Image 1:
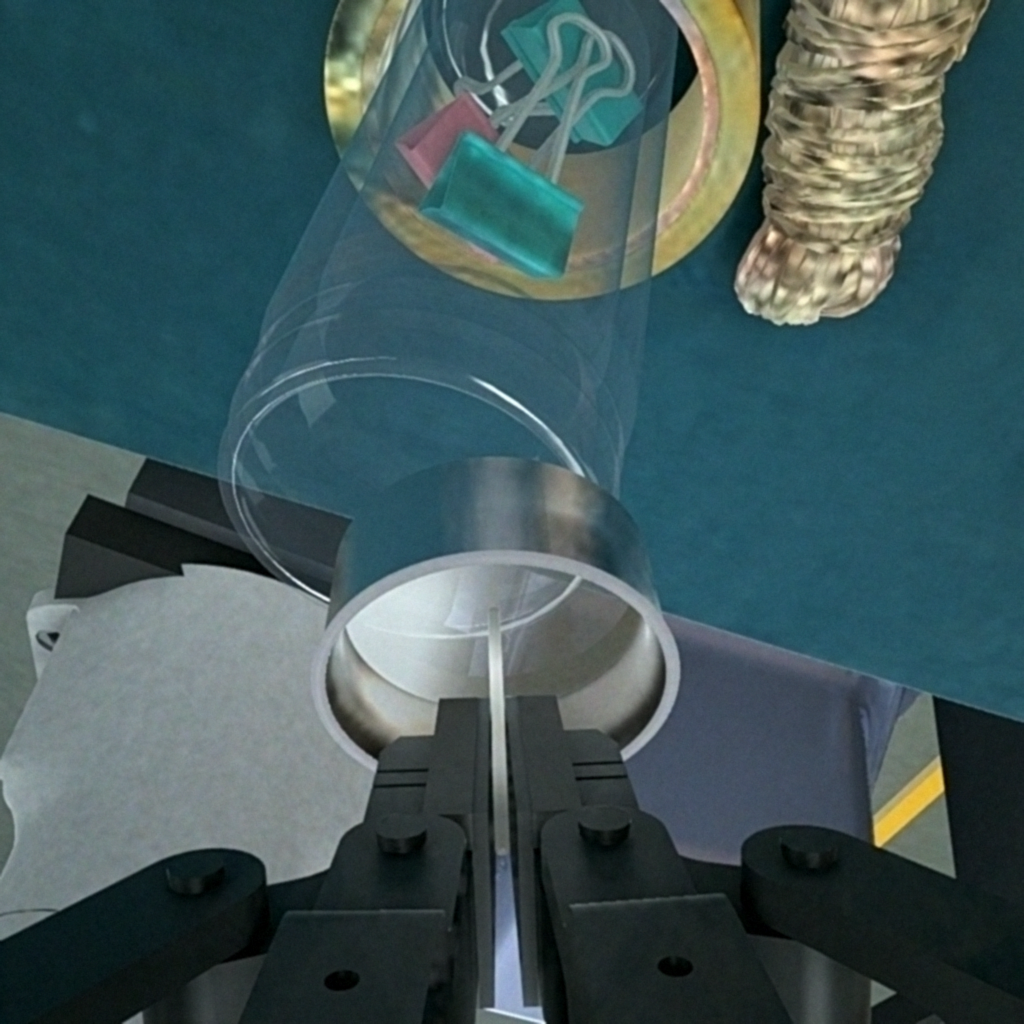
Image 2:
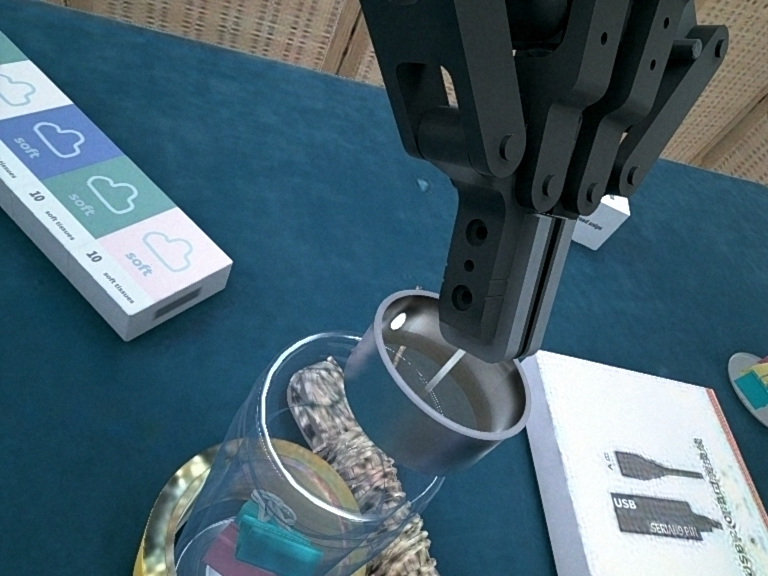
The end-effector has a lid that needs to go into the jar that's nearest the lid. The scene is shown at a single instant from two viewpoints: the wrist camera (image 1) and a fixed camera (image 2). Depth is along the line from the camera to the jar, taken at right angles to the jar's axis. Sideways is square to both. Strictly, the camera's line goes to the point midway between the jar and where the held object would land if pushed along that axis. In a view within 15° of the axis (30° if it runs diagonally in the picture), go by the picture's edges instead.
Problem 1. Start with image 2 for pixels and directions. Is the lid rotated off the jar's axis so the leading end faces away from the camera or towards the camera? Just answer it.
towards
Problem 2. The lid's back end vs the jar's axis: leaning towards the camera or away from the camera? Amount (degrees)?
away, 11°
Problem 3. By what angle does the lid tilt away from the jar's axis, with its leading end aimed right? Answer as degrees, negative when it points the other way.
-1
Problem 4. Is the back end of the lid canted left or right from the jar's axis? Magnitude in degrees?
right, 1°
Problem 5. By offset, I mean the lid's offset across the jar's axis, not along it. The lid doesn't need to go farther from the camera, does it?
No, it doesn't.
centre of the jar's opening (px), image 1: (409, 516)
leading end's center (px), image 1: (492, 579)
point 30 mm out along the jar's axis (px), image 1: (364, 670)
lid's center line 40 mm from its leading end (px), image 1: (500, 800)
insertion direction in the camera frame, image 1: [0.14, -0.70, 0.70]
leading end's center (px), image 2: (415, 402)
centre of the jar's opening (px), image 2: (360, 416)
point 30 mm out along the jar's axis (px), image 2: (401, 363)
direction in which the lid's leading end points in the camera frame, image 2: [-0.49, 0.68, 0.55]
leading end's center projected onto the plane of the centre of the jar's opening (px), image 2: (404, 414)
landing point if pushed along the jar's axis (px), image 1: (500, 542)
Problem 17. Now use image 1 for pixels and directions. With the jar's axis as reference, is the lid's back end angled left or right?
right
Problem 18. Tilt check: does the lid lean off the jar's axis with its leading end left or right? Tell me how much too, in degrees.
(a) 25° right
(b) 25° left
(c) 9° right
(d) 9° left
d
